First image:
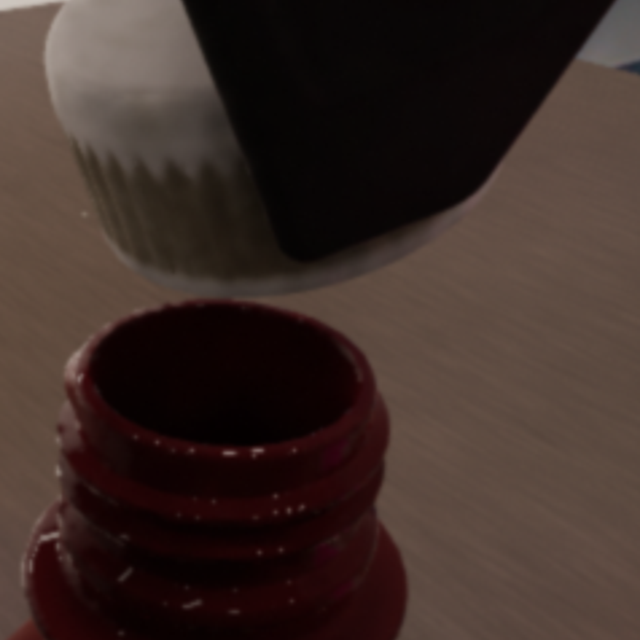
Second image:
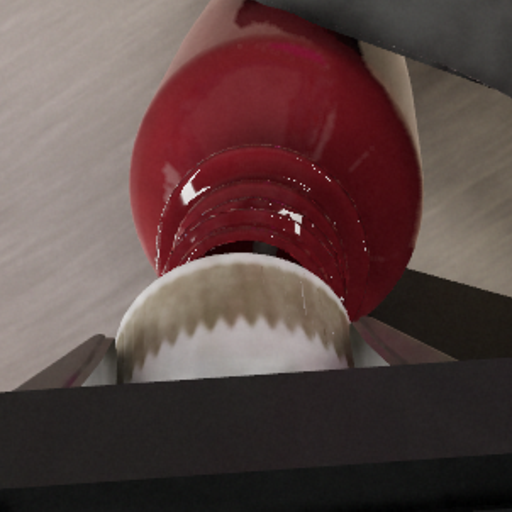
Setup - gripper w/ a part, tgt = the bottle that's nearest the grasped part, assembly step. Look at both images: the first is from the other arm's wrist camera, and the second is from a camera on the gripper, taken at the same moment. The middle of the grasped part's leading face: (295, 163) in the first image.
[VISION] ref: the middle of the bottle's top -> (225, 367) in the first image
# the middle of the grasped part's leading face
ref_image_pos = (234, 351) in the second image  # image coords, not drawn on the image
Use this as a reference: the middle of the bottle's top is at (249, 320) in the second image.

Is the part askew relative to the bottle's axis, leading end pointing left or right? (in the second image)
left

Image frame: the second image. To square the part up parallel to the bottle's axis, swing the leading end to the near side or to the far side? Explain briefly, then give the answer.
If it were straight, the part would be seen about 28° from end-on
It's seen about 46° from end-on
Its rear end leans 46 - 28 = 18° to the far side, so its leading end points to the near side
Answer: far side

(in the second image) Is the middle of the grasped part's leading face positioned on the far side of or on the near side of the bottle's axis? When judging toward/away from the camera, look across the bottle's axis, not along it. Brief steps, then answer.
The second image: leading end at (234, 351), bottle at (249, 320)
The first image: leading end at (295, 163), bottle at (225, 367)
Let g be the gap along the axis, d the offset away from the second image's camera, and s the offset to the right in the second image
s ≈ -1.2 mm
In the second image it looks 3.8 mm out along the axis: 0.44 g + 0.9 d + 0.01 s = 3.8
In the first image it looks 15.3 mm out along the axis: 0.86 g + 0.02 d - 0.51 s = 15.3
Solving: g = 17.2 mm, d = -4.2 mm
Answer: near side
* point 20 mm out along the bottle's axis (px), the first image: (238, 129)
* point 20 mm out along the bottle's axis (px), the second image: (234, 401)
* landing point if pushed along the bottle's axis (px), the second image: (247, 286)
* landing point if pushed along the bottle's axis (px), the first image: (279, 364)

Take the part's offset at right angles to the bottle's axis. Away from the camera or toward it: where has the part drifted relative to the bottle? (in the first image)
Away from it

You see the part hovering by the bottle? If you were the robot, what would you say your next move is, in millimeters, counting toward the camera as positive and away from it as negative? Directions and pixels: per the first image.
+1.1 mm

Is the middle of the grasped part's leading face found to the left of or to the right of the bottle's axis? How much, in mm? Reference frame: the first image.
4.3 mm right

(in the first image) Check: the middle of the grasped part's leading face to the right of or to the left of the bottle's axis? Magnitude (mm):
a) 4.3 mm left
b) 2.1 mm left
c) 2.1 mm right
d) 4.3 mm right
d

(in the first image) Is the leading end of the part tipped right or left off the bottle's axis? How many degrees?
17 degrees right
